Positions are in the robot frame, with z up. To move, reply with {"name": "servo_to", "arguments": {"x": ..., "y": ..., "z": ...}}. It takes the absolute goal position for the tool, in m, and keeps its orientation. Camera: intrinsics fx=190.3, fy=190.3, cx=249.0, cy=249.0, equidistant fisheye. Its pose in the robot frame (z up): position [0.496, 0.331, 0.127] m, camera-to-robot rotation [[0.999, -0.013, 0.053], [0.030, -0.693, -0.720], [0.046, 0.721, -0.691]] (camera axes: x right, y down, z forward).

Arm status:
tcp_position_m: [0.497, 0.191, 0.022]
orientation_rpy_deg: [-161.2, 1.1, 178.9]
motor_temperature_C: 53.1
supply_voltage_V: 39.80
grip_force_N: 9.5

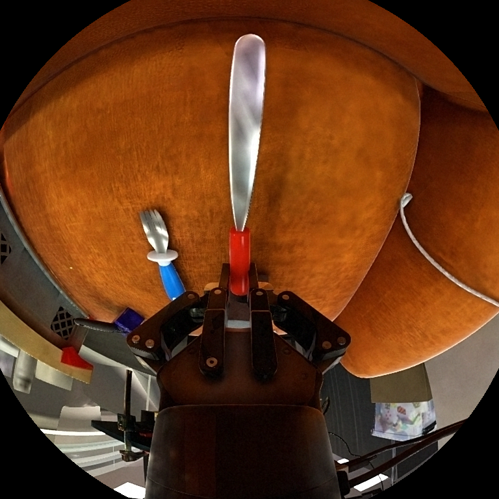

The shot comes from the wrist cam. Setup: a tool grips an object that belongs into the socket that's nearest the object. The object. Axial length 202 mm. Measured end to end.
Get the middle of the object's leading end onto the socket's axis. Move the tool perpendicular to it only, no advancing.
{"name": "servo_to", "arguments": {"x": 0.501, "y": 0.191, "z": 0.026}}
